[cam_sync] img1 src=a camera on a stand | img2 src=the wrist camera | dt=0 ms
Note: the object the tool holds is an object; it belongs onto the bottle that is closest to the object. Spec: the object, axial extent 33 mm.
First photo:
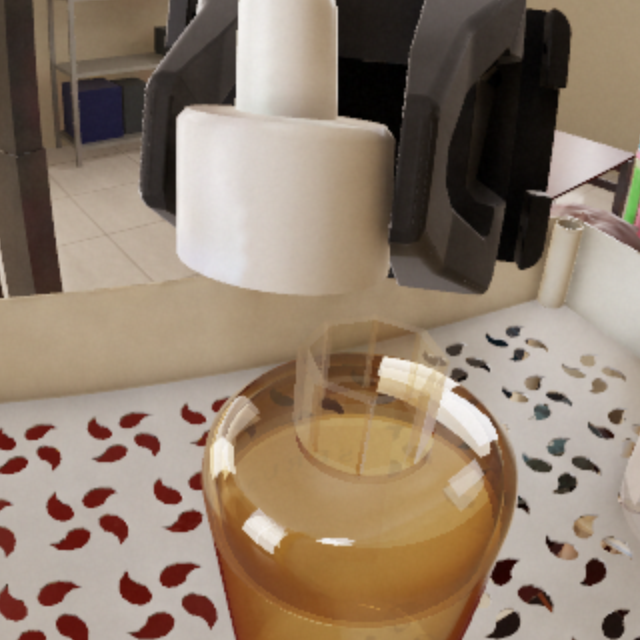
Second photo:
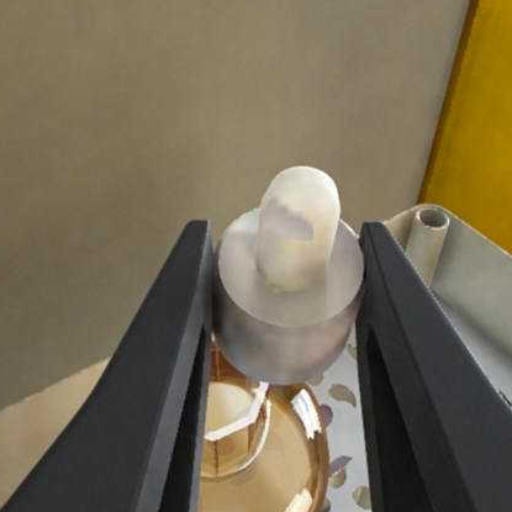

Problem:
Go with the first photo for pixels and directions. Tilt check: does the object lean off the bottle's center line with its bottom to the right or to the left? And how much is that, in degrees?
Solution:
Left, 2.8°
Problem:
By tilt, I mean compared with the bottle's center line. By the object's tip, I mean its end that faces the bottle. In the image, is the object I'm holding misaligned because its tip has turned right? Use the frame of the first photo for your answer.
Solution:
No
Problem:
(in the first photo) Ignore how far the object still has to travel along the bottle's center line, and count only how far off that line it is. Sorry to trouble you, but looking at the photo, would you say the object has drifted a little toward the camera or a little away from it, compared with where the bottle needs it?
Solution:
toward
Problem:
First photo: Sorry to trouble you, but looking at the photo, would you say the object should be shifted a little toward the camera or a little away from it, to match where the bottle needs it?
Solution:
away
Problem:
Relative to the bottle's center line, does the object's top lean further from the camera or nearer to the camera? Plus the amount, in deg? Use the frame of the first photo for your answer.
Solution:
Further, 11.7°
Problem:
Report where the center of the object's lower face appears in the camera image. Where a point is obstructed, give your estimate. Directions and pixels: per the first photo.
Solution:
[282, 257]
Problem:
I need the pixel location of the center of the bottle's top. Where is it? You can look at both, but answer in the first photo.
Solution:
[373, 354]
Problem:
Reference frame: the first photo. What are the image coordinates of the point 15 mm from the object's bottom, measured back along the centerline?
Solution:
[296, 127]
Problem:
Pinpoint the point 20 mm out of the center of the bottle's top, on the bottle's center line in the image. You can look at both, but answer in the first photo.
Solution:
[390, 216]
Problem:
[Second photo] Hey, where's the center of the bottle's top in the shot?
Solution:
[214, 384]
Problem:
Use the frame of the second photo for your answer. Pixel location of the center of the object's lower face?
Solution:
[281, 313]
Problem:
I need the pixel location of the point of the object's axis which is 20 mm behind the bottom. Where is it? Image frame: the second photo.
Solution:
[284, 249]
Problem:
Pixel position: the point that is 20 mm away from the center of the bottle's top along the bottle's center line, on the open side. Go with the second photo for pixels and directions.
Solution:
[211, 314]
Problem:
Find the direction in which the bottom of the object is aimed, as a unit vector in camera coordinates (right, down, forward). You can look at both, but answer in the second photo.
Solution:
[0.00, 0.67, 0.74]
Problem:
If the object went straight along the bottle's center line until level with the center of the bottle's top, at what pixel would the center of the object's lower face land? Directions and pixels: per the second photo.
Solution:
[277, 365]
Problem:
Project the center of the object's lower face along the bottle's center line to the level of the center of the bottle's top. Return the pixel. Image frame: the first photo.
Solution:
[279, 362]
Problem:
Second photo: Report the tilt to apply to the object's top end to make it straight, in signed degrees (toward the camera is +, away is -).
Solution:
-11.9°
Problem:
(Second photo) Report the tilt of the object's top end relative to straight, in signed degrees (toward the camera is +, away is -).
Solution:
+11.9°
